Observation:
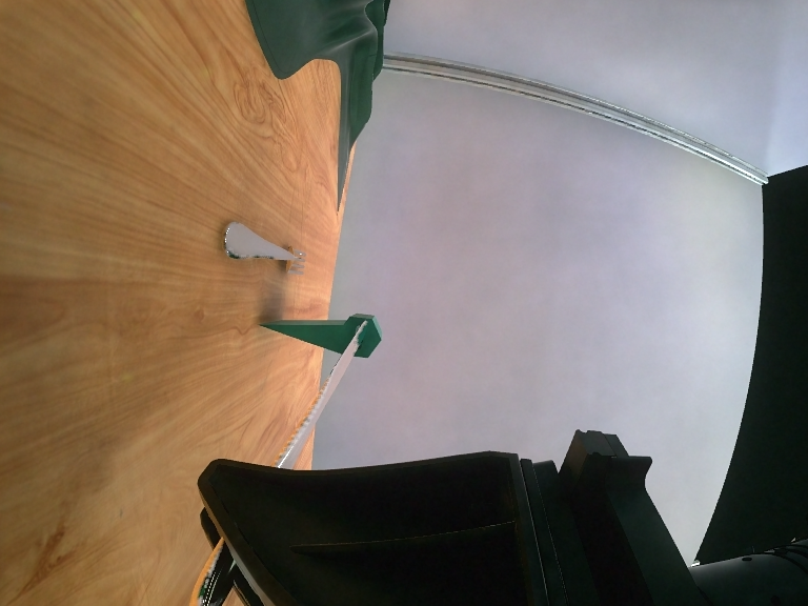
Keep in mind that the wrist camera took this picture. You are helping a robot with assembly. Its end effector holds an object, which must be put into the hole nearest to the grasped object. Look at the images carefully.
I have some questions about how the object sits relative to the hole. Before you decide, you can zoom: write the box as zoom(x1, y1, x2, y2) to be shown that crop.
zoom(310, 260, 420, 370)
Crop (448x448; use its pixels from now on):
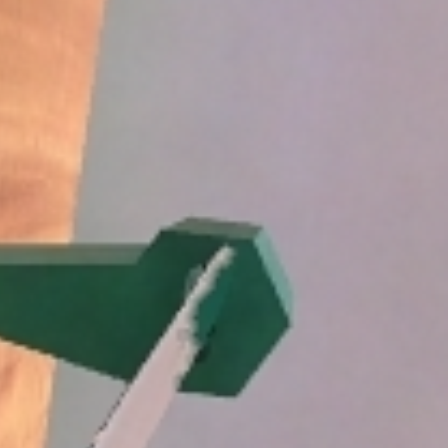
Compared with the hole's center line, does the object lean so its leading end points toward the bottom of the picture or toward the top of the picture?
up
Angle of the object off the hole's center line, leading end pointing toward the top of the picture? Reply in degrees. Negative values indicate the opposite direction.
16
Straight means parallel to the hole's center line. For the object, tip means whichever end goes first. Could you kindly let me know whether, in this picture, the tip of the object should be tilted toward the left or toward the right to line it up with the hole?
The tip should be tilted toward the left.
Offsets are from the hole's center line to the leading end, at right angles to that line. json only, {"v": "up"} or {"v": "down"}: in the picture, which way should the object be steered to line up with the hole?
{"v": "down"}
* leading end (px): [233, 257]
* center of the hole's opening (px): [198, 314]
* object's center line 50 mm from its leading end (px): [148, 397]
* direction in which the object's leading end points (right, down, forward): [0.12, -0.29, 0.95]
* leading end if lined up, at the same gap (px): [197, 315]
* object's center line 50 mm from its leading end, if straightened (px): [215, 281]
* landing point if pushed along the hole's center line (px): [234, 257]
